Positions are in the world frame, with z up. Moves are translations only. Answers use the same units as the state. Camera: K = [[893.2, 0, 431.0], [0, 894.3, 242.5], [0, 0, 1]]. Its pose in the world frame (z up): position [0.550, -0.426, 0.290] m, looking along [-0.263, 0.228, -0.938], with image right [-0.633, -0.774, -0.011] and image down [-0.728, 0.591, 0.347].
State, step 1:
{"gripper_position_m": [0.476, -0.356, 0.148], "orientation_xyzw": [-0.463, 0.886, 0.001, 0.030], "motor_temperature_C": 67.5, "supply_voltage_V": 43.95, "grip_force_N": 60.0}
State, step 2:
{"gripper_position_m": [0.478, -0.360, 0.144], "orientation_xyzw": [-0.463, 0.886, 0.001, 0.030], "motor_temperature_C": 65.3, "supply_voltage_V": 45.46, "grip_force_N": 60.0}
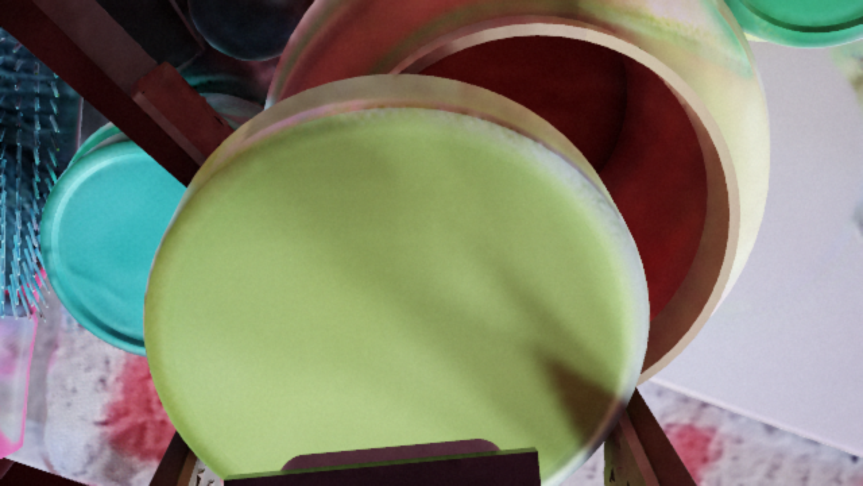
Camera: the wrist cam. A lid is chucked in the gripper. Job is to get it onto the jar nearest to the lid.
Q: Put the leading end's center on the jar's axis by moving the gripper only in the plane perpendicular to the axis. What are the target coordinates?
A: [0.470, -0.385, 0.144]
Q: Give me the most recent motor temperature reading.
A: 65.3 C
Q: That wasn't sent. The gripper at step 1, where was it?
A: [0.476, -0.356, 0.148]
